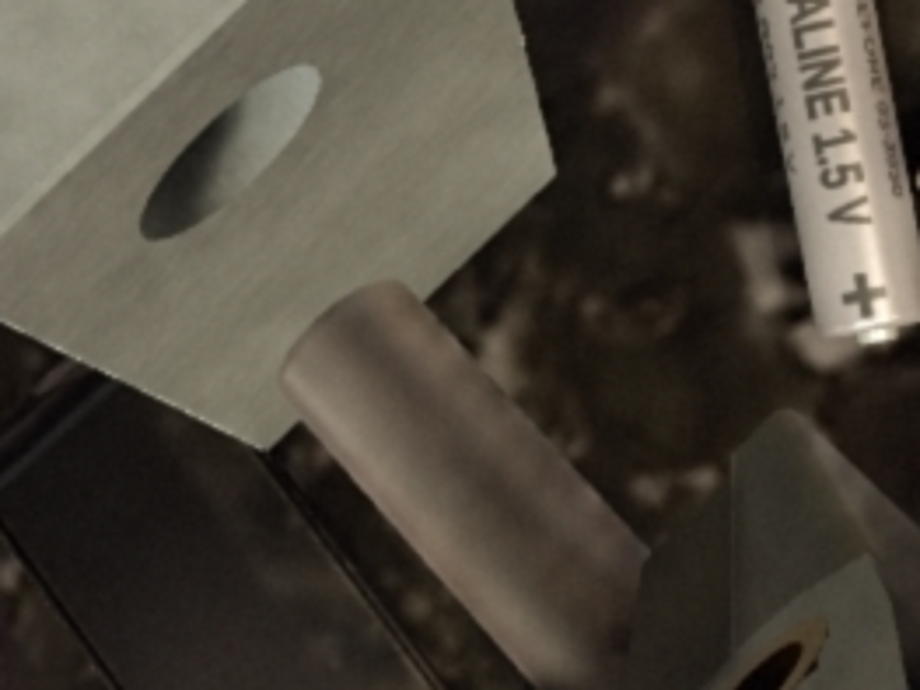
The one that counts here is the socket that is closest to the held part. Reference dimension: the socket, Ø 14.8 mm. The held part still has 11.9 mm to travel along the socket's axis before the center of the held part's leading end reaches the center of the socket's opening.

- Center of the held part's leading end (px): (334, 329)
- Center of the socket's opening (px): (231, 154)
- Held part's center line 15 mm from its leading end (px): (493, 507)
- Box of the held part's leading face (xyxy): [269, 270, 398, 388]
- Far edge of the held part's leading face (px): (352, 347)
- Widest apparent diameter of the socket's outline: 241 px
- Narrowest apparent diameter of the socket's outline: 72 px
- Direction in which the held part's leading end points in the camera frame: [-0.64, -0.71, 0.30]
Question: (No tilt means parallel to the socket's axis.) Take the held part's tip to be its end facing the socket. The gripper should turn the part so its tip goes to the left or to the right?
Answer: So the tip goes to the left.
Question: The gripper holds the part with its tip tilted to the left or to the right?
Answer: The tip is tilted to the right.
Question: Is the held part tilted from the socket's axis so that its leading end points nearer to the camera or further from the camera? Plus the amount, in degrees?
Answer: Further, 6°
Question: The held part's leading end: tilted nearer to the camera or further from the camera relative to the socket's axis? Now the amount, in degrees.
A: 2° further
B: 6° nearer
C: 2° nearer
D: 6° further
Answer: D
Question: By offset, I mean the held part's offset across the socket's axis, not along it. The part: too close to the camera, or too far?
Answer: Too far
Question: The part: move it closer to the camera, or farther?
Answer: Closer
